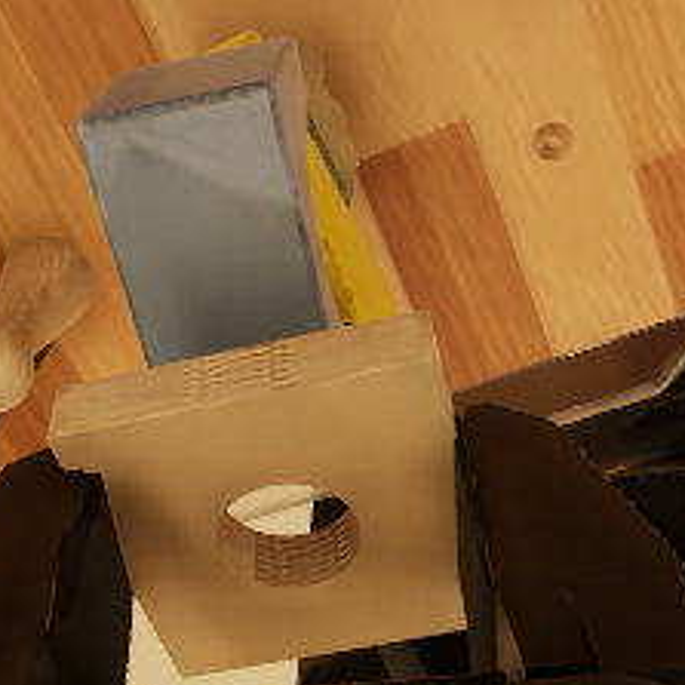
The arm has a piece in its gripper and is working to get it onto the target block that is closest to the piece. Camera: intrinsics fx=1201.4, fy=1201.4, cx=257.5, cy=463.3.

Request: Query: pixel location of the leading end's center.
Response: x=290, y=484

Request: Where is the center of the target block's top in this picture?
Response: x=222, y=302

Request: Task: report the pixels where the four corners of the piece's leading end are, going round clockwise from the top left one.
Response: x=56, y=388, x=424, y=295, x=495, y=568, x=185, y=631

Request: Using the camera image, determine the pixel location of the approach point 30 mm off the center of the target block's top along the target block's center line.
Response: x=186, y=397

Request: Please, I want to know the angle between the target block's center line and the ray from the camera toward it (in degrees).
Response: 25.6°

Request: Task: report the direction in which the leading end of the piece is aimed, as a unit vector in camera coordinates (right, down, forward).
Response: [0.00, -0.66, 0.75]

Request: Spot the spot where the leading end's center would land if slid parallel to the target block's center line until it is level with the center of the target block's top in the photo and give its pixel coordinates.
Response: x=318, y=343

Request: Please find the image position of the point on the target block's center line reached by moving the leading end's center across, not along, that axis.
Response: x=172, y=434

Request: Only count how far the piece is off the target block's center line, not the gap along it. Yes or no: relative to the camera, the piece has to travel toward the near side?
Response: Yes

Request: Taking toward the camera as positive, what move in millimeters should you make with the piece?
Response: 2.2 mm

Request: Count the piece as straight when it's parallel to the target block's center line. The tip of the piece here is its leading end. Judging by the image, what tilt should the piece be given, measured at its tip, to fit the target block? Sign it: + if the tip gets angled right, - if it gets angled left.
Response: 9.3°

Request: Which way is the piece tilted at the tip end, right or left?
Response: Left

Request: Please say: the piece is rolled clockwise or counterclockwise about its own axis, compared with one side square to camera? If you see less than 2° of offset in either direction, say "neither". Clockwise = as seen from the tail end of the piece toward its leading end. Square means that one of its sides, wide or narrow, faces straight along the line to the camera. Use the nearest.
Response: counterclockwise

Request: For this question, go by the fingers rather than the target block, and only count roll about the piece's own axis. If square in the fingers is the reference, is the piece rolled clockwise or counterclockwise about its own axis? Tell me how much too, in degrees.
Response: counterclockwise, 10.4°

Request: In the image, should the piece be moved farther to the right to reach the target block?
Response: No

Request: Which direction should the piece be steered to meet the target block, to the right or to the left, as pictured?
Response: It should be steered to the left.

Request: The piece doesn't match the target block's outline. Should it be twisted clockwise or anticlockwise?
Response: clockwise

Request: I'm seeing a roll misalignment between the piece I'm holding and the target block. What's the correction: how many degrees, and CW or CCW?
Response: 3.3° CW

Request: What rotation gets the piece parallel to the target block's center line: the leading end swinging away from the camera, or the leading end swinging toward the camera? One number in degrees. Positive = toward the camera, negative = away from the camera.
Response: -7.8

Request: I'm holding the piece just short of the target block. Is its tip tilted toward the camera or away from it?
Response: Toward the camera.

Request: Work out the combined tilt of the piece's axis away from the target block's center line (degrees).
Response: 12.1°
